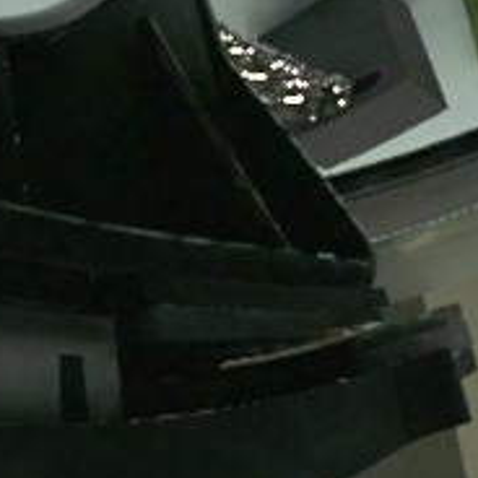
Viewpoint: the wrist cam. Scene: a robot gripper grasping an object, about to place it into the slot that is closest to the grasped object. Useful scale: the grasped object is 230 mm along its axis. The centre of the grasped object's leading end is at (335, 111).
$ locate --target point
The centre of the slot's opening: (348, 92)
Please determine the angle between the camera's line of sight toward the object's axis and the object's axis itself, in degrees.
33°

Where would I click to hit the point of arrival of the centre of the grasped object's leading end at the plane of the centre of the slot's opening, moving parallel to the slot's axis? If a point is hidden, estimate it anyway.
(337, 111)

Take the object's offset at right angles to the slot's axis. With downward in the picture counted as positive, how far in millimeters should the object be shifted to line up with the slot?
-7 mm

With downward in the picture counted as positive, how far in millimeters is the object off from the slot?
+7 mm

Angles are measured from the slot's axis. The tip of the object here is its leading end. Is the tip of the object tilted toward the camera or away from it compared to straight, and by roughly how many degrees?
Away from the camera, 4°

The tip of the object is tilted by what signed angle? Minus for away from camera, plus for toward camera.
-4°
